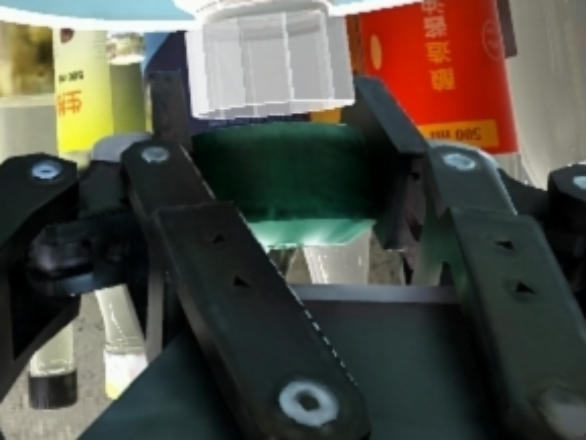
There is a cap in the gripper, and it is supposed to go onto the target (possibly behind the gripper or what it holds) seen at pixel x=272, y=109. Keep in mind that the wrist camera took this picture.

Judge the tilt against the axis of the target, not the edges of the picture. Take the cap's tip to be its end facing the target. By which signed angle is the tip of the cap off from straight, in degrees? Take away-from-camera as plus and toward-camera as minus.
+8.0°
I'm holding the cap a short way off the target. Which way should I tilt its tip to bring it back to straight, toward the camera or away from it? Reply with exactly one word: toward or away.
toward
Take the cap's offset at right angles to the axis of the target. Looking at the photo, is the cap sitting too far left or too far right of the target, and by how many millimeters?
Too far left, 1.9 mm
